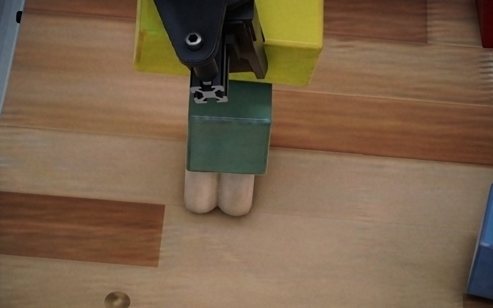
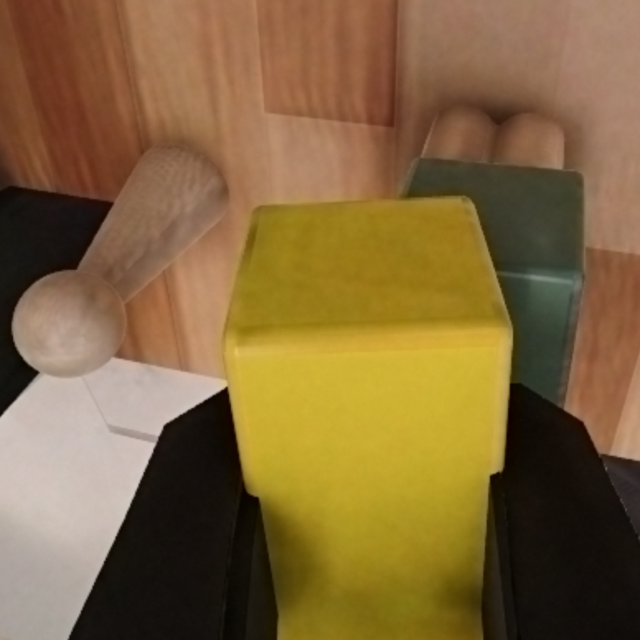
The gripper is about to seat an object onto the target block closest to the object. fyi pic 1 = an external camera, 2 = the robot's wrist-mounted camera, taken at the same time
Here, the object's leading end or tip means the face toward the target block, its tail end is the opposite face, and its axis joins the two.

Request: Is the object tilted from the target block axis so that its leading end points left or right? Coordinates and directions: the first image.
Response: left
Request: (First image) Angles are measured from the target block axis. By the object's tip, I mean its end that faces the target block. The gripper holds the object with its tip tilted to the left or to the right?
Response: The tip is tilted to the left.
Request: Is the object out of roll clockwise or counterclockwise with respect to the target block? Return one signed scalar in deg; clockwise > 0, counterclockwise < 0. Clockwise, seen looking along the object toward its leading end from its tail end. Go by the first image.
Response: -1.4
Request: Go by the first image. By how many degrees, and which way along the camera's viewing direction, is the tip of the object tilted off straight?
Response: 14.8° away from the camera
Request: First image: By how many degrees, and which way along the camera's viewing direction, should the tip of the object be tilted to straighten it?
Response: 14.8° toward the camera
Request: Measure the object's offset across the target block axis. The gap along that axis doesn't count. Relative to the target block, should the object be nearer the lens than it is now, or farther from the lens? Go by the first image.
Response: Nearer
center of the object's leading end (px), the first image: [222, 43]
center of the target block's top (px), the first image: [231, 88]
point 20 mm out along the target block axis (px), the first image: [234, 47]
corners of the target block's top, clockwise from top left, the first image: [191, 54], [273, 59], [272, 123], [187, 118]
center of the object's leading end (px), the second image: [369, 375]
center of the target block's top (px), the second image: [473, 340]
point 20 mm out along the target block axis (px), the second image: [454, 448]
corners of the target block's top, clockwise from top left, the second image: [374, 251], [588, 277], [563, 422], [378, 391]
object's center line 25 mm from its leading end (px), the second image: [375, 517]
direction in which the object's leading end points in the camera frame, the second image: [0.00, -0.48, 0.88]
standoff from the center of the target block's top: 7 mm
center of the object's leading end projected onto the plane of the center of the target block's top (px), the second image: [379, 344]
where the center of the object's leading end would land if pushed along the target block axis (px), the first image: [221, 57]
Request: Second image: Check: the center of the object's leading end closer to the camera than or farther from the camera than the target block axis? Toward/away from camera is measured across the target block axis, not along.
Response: farther
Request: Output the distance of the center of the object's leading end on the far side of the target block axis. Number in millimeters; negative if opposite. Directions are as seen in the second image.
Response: 6
